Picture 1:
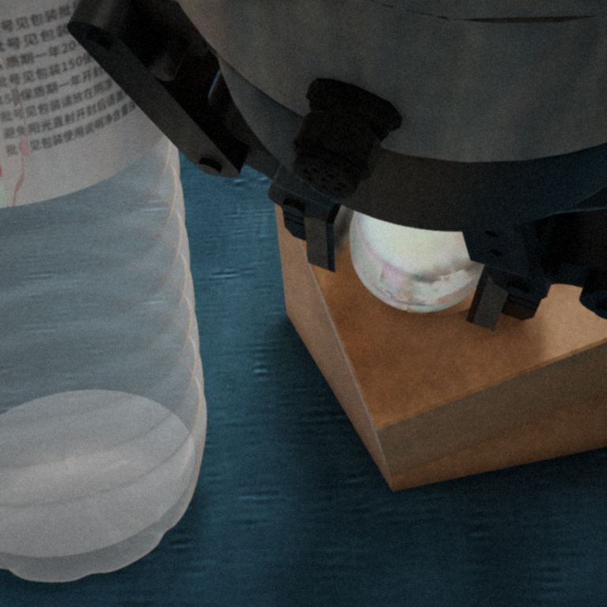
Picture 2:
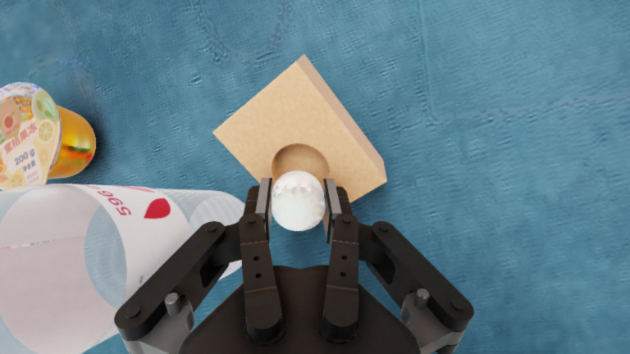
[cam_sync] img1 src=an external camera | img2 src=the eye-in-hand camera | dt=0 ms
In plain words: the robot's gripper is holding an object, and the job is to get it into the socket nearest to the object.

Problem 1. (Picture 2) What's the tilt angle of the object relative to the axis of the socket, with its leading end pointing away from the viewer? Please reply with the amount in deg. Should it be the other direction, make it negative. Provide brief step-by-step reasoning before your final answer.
Leading end at (297, 193)
10 mm back along its center line: (298, 201)
If it were straight, that would be at (294, 201)
The difference has a component of 1.3 px toward the viewer
At about 1.4 px/mm, that's 1.3 / 1.4 = 0.9 mm
Its tail end leans asin(0.9 / 10) = 5° that way, so its leading end points away from the viewer
Final answer: 5

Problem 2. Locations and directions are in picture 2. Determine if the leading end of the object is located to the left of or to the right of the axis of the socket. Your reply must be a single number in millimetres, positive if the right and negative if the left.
2.7

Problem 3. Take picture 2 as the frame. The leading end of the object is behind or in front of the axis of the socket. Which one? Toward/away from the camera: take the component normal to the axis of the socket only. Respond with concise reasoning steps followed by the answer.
Picture 2: leading end at (297, 193), socket at (300, 170)
Picture 1: leading end at (418, 248), socket at (434, 240)
Let g be the gap along the axis, d the offset away from picture 2's camera, and s the offset to the right in picture 2
s ≈ 2.7 mm
In picture 2 it looks 14.0 mm out along the axis: 0.47 g + 0.88 d - 0.01 s = 14.0
In picture 1 it looks -1.1 mm out along the axis: 0.44 g - 0.65 d - 0.61 s = -1.1
Solving: g = 13.9 mm, d = 8.5 mm
Final answer: Behind
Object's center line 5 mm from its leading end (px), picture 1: (420, 239)
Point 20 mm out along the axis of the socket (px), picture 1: (427, 202)
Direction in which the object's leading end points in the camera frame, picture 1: [-0.04, 0.39, 0.92]
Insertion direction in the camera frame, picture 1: [0.15, 0.40, 0.90]
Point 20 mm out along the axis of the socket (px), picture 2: (295, 185)
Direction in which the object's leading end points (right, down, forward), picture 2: [-0.08, -0.43, 0.90]
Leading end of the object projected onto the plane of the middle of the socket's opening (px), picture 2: (300, 182)
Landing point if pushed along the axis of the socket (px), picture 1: (423, 274)

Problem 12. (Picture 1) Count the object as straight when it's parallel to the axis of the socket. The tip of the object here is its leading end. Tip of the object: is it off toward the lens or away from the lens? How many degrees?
Away from the lens, 3°

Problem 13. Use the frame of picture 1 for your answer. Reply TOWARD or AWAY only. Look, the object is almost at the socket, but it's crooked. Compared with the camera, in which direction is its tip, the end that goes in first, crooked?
AWAY
